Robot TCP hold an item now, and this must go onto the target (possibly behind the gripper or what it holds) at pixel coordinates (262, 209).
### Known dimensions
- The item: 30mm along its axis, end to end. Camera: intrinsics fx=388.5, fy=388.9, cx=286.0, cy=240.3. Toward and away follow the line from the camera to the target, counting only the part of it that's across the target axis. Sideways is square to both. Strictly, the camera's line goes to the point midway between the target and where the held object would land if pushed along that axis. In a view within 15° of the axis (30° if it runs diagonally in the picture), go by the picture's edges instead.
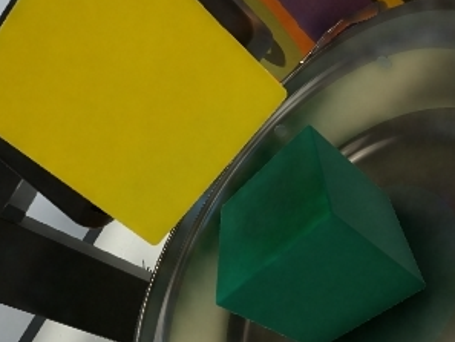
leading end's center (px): (222, 157)
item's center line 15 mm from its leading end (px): (149, 94)
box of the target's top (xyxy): [212, 121, 331, 306]
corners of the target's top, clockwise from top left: (219, 206), (308, 121), (331, 213), (212, 306)
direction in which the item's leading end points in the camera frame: [0.72, 0.60, 0.34]
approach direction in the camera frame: [0.71, 0.46, 0.53]
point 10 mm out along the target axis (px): (222, 182)
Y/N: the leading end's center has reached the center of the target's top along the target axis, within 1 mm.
no
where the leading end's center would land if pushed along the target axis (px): (279, 198)
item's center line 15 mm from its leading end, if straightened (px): (143, 100)
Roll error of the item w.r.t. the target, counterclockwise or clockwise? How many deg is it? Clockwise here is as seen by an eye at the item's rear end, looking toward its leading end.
17° counterclockwise
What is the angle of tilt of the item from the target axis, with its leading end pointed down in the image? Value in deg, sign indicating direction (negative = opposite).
6
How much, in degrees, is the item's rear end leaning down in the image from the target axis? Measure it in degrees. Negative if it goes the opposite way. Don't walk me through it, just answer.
-6
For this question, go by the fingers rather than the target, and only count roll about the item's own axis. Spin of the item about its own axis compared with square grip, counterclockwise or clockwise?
counterclockwise
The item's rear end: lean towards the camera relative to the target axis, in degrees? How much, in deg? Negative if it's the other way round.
-12
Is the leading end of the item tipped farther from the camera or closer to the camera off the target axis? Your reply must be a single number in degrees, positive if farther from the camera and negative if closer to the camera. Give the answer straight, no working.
-12
